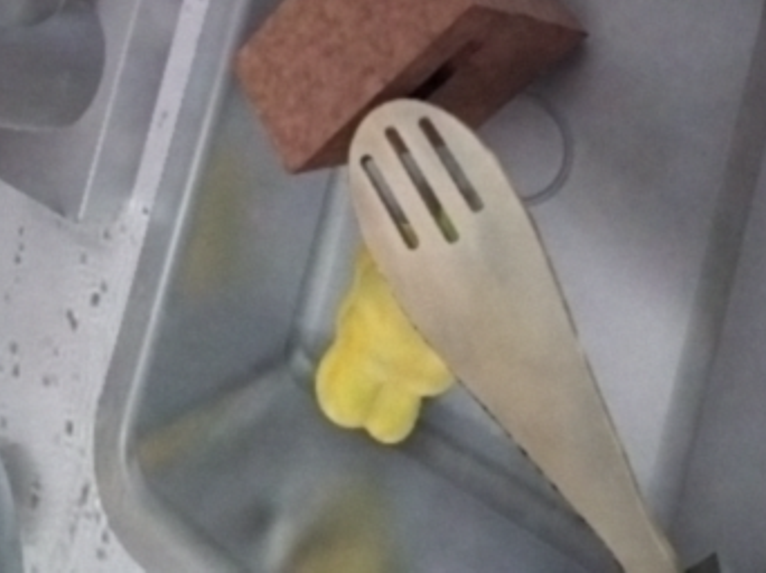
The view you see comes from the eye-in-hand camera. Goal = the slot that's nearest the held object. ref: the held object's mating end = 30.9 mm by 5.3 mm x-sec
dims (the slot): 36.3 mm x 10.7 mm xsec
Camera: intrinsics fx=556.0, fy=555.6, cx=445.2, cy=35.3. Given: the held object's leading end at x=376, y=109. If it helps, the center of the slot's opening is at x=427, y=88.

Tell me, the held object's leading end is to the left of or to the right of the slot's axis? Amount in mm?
12.6 mm left
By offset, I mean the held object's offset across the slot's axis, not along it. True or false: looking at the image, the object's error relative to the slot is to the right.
False
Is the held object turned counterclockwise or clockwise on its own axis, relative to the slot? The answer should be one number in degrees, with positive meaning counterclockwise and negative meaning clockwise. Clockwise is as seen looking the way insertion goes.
-20
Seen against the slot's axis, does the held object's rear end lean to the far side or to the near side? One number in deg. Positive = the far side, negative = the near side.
+1
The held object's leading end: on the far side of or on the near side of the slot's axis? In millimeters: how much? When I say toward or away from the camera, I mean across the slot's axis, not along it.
13.6 mm to the near side
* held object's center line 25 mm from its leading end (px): x=436, y=208
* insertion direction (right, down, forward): [-0.53, -0.76, 0.37]
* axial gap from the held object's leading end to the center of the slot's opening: 2.1 mm
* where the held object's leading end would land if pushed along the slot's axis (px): x=371, y=101
